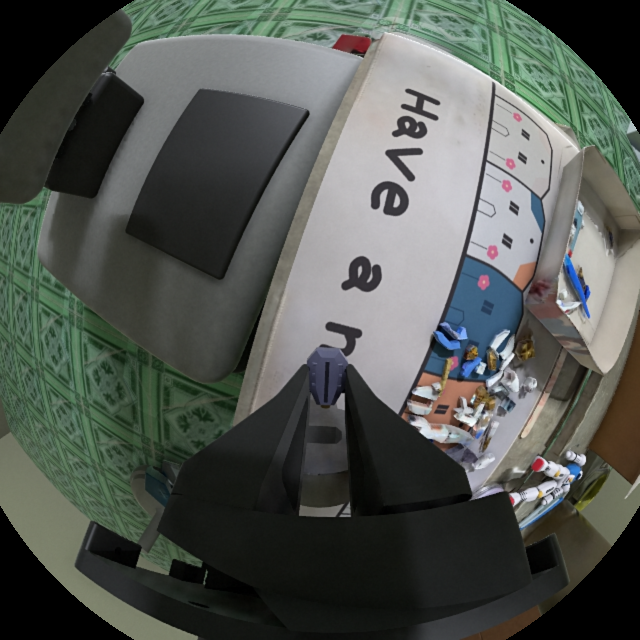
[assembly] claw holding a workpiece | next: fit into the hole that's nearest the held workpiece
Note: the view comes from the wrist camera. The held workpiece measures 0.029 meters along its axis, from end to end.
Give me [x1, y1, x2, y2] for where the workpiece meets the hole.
[240, 320, 410, 490]
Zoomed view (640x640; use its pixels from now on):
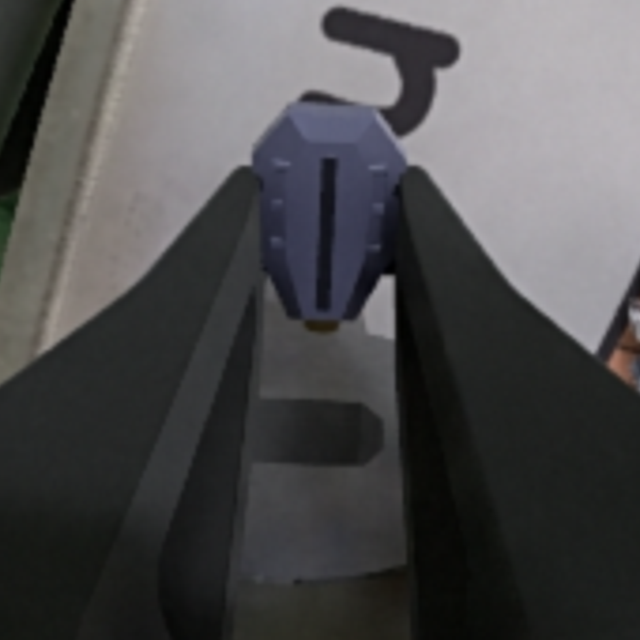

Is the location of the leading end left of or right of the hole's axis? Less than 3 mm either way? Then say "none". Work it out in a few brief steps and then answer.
Leading end at (321, 323), hole at (301, 430)
Gap along the axis ≈ 19.0 mm
Pushed straight in, it lands at (315, 442)
Its miss has a component of 14.3 px right
Scale that way ≈ 7.42 px/mm
Offset = 14.3 / 7.42 = 1.9 mm
=> none

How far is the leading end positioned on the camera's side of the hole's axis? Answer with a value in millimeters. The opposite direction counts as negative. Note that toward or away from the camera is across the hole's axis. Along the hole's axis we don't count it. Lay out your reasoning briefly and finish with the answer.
Leading end at (321, 323), hole at (301, 430)
Gap along the axis ≈ 19.0 mm
Pushed straight in, it lands at (315, 442)
Its miss has a component of 11.4 px towards the camera
Scale that way ≈ 4.3 px/mm
Offset = 11.4 / 4.3 = 2.7 mm
=> 2.7

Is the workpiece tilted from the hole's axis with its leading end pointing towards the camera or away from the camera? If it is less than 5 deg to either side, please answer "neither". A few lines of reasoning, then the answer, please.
If it were straight, the workpiece would be seen about 60° from end-on
It's seen about 58° from end-on
Its rear end leans 60 - 58 = 2° towards the camera, so its leading end points away from the camera
=> neither

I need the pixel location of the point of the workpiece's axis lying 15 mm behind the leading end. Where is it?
(326, 217)

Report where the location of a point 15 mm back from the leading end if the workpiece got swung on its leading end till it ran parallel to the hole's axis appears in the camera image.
(326, 215)

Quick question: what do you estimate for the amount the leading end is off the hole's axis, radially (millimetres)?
3.3
